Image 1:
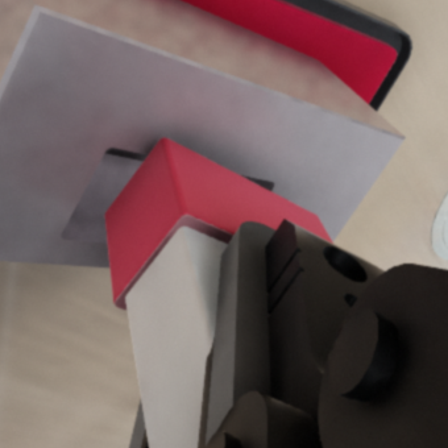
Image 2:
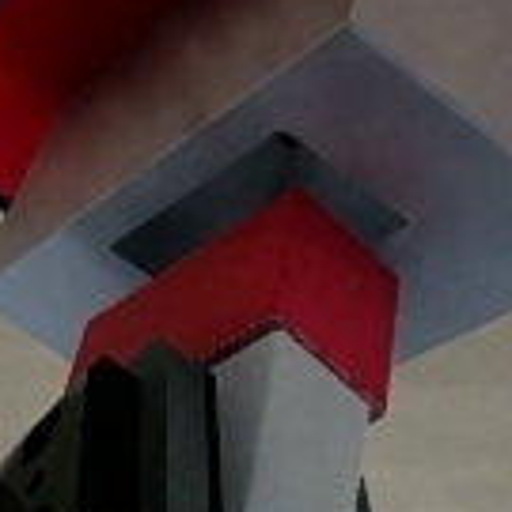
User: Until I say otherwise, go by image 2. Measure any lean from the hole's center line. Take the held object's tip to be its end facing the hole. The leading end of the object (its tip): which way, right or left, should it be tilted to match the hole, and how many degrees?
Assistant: Right, 5°

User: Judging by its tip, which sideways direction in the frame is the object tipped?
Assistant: Left

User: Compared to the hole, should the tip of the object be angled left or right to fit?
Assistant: Right.

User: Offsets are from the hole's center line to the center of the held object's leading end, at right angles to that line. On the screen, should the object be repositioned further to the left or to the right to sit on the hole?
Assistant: It should be repositioned further to the left.

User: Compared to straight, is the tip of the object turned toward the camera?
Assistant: No

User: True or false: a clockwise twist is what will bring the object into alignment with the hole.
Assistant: False

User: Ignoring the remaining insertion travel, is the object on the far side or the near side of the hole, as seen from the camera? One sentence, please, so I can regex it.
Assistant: It is on the far side.

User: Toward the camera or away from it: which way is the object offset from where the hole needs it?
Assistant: Away

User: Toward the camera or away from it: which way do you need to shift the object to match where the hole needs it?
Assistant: Toward
